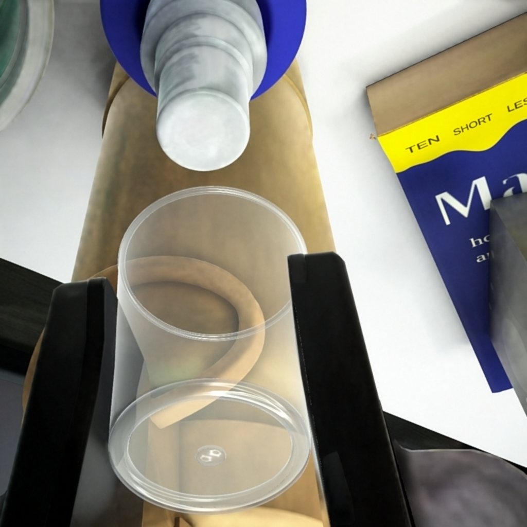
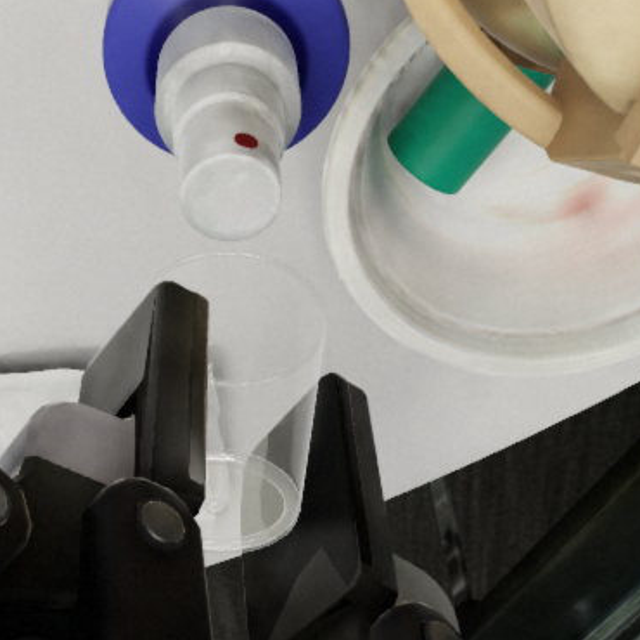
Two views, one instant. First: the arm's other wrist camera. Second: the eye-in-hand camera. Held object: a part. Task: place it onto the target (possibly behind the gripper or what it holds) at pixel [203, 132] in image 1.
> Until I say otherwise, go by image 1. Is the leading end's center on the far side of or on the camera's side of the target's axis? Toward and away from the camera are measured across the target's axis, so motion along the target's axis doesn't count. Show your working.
Image 1: leading end at (214, 268), target at (203, 132)
Image 2: leading end at (231, 320), target at (230, 200)
Let g be the gap along the axis, d the offset away from image 1's camera, and s the offset to the right in image 1
s ≈ 1.8 mm
In image 1 it looks 19.3 mm out along the axis: 0.53 g + 0.85 d - 0.01 s = 19.3
In image 2 it looks 17.0 mm out along the axis: 0.54 g - 0.58 d - 0.61 s = 17.0
Solving: g = 34.7 mm, d = 1.1 mm
Final answer: far side

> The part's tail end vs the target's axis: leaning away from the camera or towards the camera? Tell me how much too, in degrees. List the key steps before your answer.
Leading end at (214, 268)
30 mm back along its center line: (211, 433)
If it were straight, that would be at (216, 454)
The difference has a component of 19.0 px towards the camera
At about 4.84 px/mm, that's 19.0 / 4.84 = 3.9 mm
Its tail end leans asin(3.9 / 30) = 7° that way, so its leading end points away from the camera
Final answer: towards, 7 degrees

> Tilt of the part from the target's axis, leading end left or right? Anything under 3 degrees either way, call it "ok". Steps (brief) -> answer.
Leading end at (214, 268)
30 mm back along its center line: (211, 433)
If it were straight, that would be at (216, 454)
The difference has a component of 5.3 px left
At about 9.16 px/mm, that's 5.3 / 9.16 = 0.6 mm
Its tail end leans asin(0.6 / 30) = 1° that way, so its leading end points right
Final answer: ok

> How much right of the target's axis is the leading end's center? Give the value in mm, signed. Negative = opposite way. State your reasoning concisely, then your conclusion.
Leading end at (214, 268), target at (203, 132)
Gap along the axis ≈ 34.9 mm
Pushed straight on, it lands at (212, 138)
Its miss has a component of 9.6 px right
Scale that way ≈ 5.41 px/mm
Offset = 9.6 / 5.41 = 1.8 mm
Final answer: +1.8
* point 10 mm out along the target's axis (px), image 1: (202, 164)
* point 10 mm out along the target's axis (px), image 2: (231, 233)
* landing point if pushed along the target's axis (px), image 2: (227, 190)

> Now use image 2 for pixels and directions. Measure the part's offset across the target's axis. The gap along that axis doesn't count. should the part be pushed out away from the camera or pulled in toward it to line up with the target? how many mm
pushed out away from the camera, 2.0 mm

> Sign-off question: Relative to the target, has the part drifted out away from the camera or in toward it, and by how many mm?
In toward the camera, 2.0 mm
